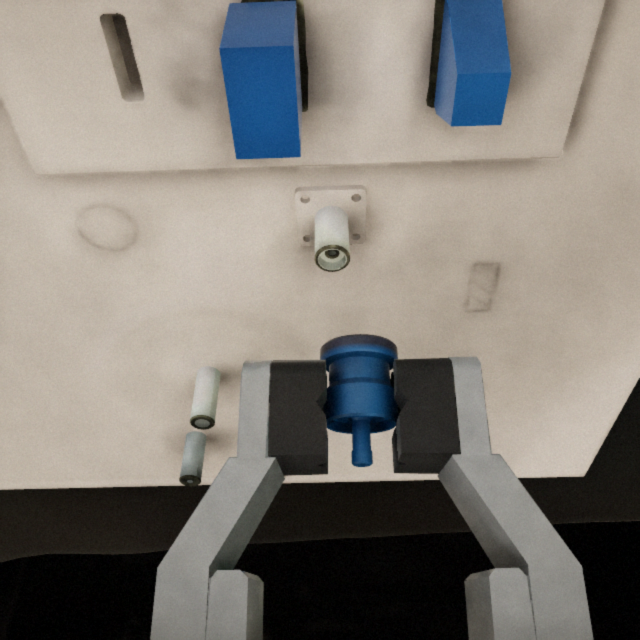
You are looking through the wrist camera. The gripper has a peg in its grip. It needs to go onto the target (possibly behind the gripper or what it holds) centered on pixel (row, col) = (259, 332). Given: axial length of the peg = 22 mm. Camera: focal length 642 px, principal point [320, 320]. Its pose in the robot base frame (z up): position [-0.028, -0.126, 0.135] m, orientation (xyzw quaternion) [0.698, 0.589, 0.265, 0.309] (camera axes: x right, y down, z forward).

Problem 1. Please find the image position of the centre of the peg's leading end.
[358, 348]

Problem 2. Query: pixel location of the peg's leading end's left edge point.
[320, 349]

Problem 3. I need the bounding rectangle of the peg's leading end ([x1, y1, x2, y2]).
[320, 333, 397, 361]

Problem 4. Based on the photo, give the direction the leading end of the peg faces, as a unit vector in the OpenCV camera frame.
[0.00, -0.91, 0.41]

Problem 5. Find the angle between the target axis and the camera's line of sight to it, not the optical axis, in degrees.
43°

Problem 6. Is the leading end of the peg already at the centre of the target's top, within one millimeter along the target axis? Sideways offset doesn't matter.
No

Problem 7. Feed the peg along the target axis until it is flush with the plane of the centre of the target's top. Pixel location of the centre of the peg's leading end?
[351, 230]

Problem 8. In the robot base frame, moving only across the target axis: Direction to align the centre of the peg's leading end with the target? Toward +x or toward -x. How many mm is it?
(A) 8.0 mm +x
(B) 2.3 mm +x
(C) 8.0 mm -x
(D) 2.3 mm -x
A

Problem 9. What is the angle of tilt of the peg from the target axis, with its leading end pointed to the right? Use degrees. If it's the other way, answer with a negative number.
1

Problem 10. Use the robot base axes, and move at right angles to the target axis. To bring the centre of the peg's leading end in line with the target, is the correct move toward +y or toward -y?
-y

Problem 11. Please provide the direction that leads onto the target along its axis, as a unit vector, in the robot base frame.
[0.00, 0.00, -1.00]

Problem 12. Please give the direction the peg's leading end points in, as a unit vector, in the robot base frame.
[-0.30, 0.05, -0.95]

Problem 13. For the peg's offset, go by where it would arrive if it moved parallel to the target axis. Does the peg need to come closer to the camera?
No.

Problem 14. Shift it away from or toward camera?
Away

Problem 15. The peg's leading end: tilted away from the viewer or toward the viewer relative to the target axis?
Toward

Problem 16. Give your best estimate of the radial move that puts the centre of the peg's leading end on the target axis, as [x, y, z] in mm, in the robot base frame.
[8.0, -5.5, 0.0]
